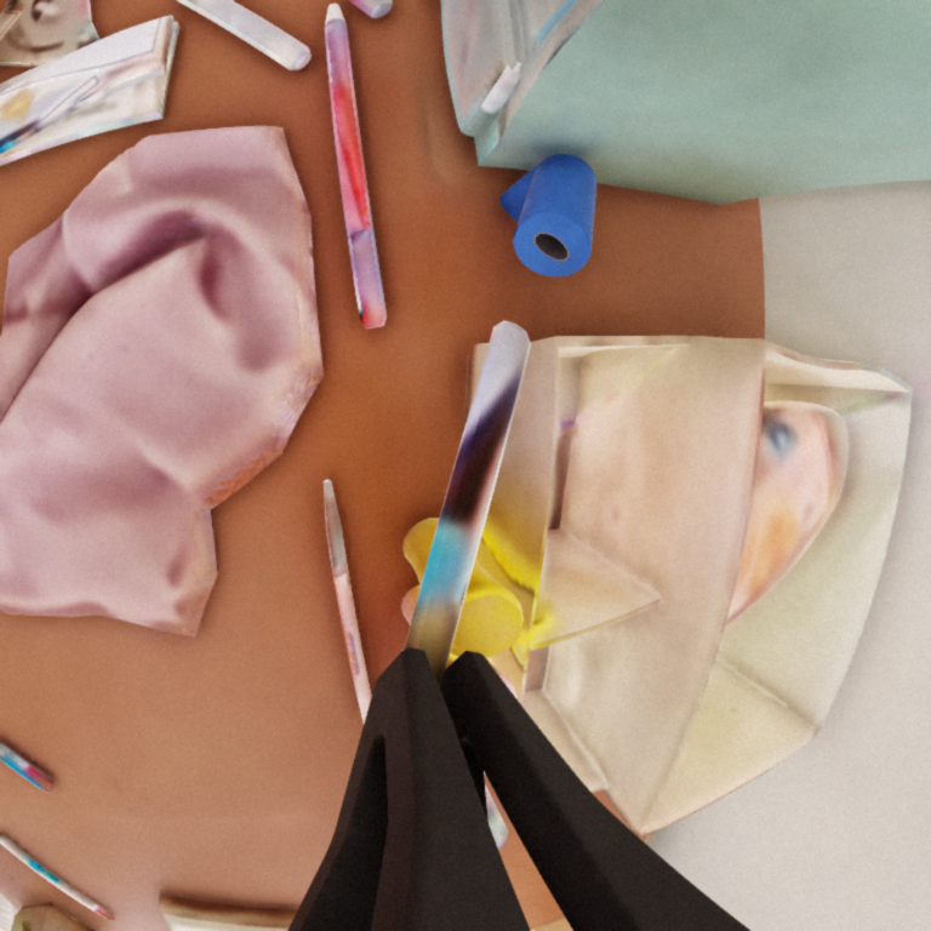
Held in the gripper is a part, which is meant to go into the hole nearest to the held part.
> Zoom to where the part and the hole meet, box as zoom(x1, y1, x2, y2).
zoom(370, 130, 700, 460)
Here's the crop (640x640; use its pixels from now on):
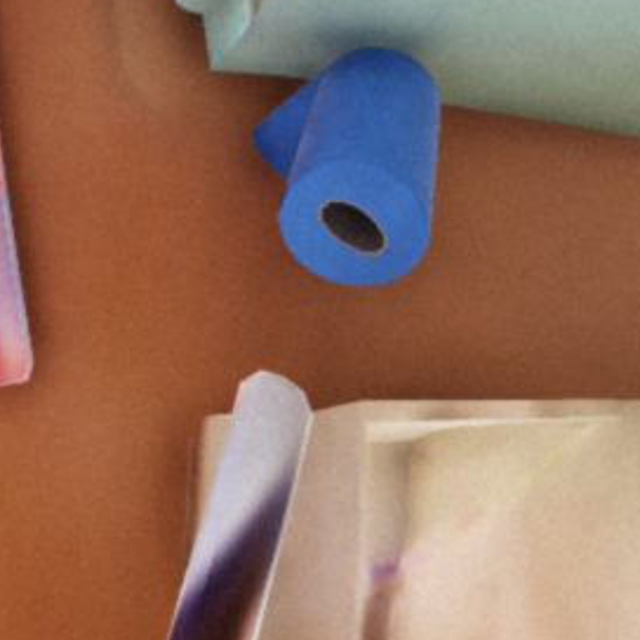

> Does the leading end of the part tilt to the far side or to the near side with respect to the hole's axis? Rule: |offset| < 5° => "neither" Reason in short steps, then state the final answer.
If it were straight, the part would be seen about 45° from end-on
It's seen about 60° from end-on
Its tail end leans 60 - 45 = 15° to the far side, so its leading end points to the near side
So: Near side

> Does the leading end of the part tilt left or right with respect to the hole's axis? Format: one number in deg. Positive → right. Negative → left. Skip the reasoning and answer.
0

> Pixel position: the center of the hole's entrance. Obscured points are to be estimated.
(353, 227)

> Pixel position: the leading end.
(281, 384)

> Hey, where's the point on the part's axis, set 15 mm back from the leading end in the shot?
(249, 507)

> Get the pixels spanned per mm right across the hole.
7.5

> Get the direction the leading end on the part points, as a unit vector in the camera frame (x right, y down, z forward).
[0.26, -0.94, 0.22]

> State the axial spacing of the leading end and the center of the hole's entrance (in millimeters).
33.4 mm

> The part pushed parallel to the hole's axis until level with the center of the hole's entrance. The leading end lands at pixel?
(324, 217)
